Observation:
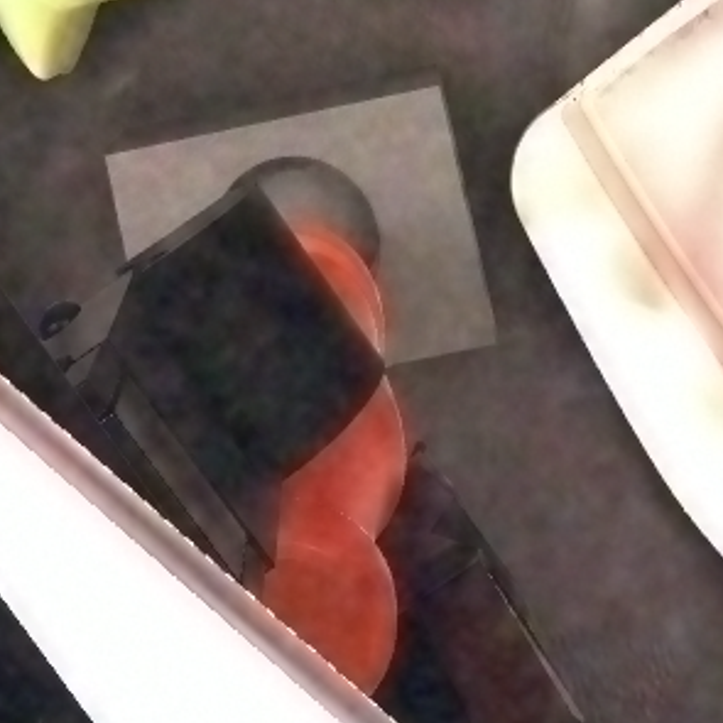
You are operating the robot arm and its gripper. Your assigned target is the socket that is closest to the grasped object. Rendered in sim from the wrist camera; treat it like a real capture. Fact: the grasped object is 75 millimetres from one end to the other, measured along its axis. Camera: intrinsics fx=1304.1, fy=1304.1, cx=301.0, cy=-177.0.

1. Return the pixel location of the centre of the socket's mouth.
(295,244)
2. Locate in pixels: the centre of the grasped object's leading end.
(285,313)
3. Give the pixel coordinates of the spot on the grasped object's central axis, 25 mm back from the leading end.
(285,391)
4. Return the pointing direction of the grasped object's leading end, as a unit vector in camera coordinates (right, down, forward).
[-0.01, -0.04, 1.00]
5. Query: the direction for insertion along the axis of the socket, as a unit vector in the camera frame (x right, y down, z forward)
[0.05, 0.03, 1.00]
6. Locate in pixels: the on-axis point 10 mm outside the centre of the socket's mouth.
(292,261)
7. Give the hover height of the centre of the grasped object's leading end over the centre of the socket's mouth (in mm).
35.0
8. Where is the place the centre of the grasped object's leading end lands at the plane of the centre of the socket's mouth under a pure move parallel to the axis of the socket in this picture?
(298,246)
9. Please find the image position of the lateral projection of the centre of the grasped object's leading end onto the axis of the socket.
(282,311)
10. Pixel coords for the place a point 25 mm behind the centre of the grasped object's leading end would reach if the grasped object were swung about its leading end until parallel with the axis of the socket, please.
(273,377)
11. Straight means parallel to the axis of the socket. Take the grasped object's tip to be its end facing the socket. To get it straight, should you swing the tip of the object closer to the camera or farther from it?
farther
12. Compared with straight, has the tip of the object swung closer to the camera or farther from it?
closer
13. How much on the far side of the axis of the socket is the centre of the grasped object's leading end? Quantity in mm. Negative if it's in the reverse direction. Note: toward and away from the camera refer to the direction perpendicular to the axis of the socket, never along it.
0.2
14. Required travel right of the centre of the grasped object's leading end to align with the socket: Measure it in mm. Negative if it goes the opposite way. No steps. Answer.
-0.6
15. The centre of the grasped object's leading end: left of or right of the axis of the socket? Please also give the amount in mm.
0.6 mm right
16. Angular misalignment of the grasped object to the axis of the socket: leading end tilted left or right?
left
